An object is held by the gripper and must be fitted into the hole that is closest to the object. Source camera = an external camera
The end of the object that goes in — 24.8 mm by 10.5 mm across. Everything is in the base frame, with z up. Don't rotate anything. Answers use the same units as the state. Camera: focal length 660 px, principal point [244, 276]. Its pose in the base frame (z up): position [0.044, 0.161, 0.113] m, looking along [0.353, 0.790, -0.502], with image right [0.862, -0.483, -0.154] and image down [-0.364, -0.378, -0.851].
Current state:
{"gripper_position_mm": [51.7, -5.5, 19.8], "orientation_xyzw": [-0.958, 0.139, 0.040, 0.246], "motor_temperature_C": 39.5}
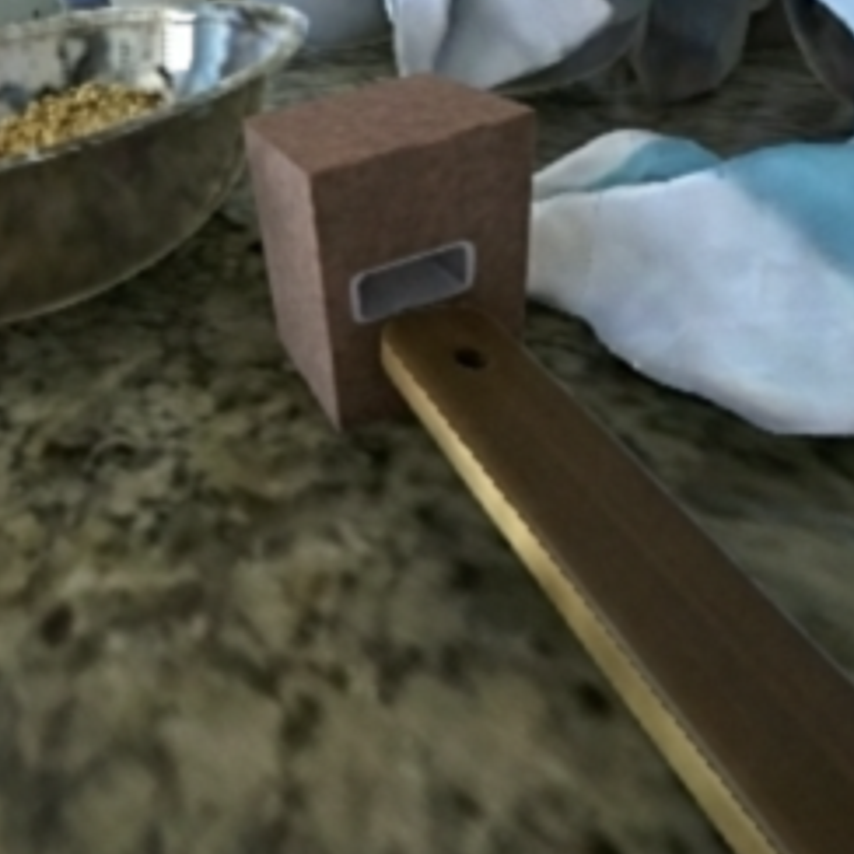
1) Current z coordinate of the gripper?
19.8 mm
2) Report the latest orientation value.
[-0.958, 0.139, 0.040, 0.246]
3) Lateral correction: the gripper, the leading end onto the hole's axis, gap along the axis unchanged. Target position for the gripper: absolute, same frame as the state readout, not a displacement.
[51.3, -5.4, 29.4]
